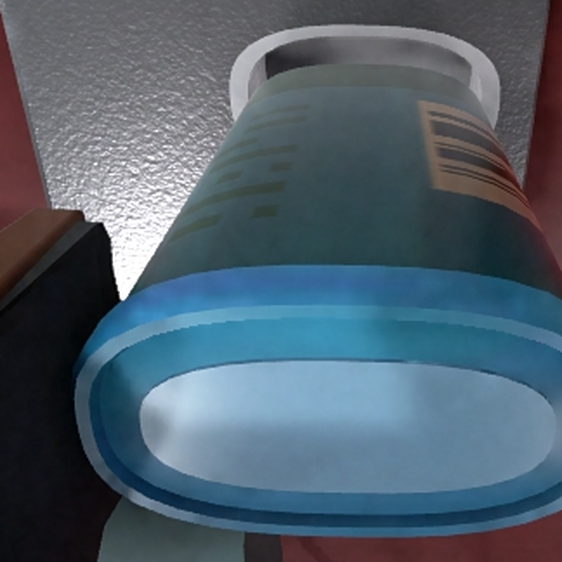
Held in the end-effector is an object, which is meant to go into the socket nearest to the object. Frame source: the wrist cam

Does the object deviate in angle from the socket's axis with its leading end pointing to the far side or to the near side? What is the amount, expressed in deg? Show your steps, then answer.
Leading end at [365, 128]
50 mm back along its center line: [357, 264]
If it were straight, that would be at [348, 296]
The difference has a component of 31.9 px to the near side
At about 7.96 px/mm, that's 31.9 / 7.96 = 4.0 mm
Its rear end leans asin(4.0 / 50) = 5° that way, so its leading end points to the far side
Answer: Far side, 5°
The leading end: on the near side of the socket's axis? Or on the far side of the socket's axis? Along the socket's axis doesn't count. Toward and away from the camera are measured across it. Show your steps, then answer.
Leading end at [365, 128], socket at [364, 102]
Gap along the axis ≈ 8.3 mm
Pushed straight in, it lands at [366, 111]
Its miss has a component of 9.5 px to the far side
Scale that way ≈ 5.58 px/mm
Offset = 9.5 / 5.58 = 1.7 mm
Answer: Far side
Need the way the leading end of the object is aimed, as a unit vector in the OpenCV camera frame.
[0.00, -0.46, 0.89]
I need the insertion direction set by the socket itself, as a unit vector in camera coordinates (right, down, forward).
[0.03, -0.53, 0.85]
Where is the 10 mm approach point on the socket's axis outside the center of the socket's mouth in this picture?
[362, 122]
